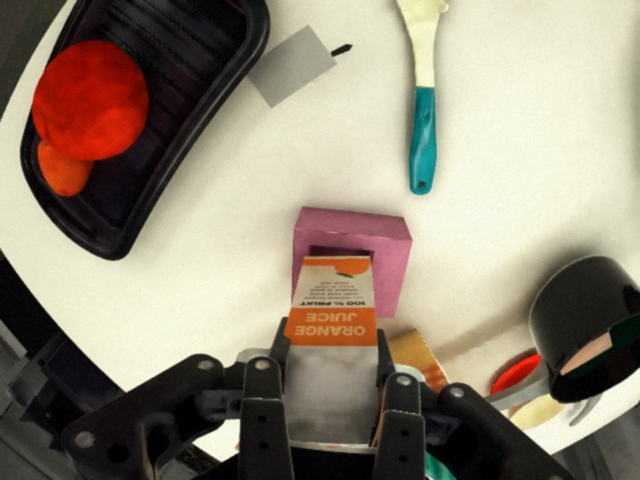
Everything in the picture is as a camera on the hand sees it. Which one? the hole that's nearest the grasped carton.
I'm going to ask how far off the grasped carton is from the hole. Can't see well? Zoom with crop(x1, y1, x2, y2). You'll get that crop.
crop(180, 150, 510, 480)
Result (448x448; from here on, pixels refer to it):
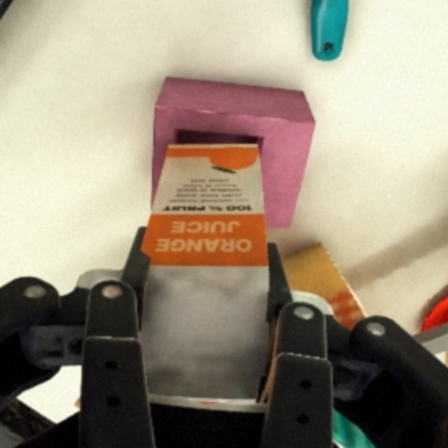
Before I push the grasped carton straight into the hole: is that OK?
Not yet. Turn the grasped carton 7° clockwise, as seen from its rear end. Then push it straight in.
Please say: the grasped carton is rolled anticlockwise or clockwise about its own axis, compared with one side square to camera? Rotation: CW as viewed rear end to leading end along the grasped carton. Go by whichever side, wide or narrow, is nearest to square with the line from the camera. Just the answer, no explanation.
anticlockwise
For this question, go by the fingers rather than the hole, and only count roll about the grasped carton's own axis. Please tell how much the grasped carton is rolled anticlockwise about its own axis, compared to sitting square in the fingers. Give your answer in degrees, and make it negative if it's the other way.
9
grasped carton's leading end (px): (213, 182)
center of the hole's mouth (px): (214, 171)
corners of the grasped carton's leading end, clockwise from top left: (167, 144), (257, 143), (255, 216), (174, 215)
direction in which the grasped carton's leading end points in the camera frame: [0.09, -0.45, 0.89]
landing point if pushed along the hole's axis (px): (214, 171)
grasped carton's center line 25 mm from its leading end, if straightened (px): (211, 217)
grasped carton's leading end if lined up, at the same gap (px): (213, 182)
